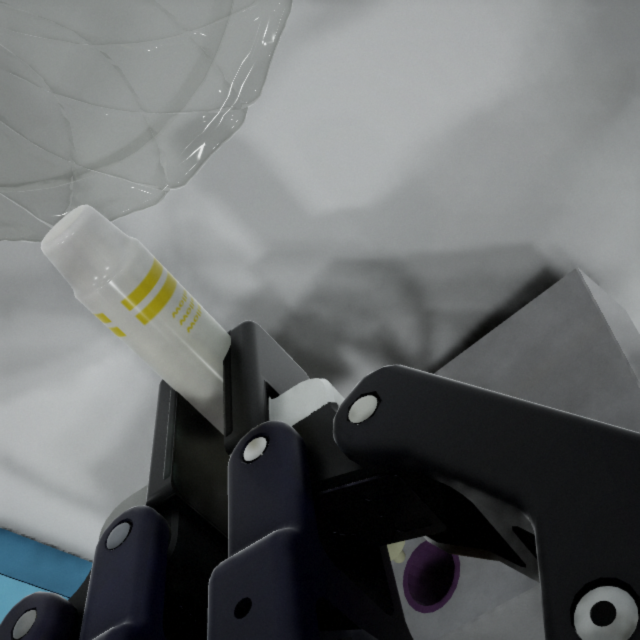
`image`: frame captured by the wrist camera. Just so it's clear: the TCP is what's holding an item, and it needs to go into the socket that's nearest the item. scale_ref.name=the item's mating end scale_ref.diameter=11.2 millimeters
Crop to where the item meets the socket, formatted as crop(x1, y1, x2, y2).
crop(380, 500, 520, 640)
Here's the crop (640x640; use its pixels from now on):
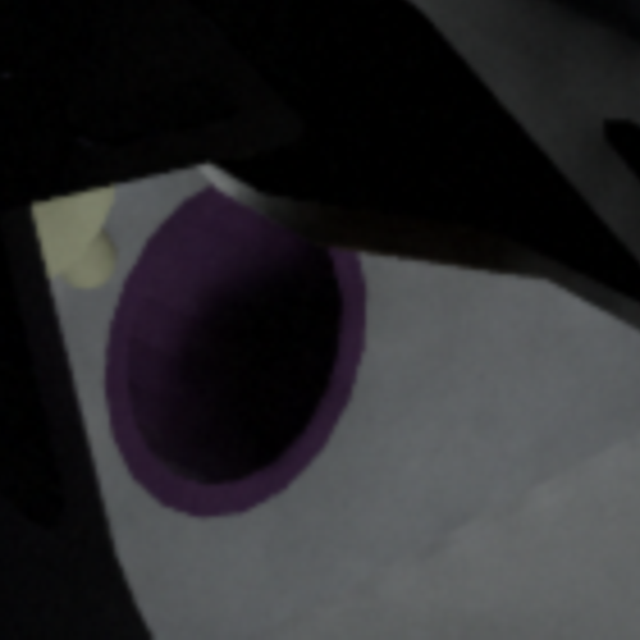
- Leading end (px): (101, 272)
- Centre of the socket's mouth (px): (231, 340)
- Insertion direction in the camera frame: [0.73, 0.47, 0.49]
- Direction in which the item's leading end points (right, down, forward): [0.57, 0.66, 0.48]
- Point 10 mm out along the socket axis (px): (103, 280)
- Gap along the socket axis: 7.4 mm
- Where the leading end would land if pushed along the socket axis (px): (195, 316)
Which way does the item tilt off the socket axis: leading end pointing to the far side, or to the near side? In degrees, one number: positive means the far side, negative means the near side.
+5
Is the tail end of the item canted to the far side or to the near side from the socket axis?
Near side
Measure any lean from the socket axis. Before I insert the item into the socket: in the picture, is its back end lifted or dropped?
Lifted
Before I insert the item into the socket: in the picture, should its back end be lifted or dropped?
Dropped
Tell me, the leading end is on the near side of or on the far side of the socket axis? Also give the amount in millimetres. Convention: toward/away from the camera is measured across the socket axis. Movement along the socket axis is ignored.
3.1 mm to the far side
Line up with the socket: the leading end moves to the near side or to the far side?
Near side
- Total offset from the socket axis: 3.2 mm
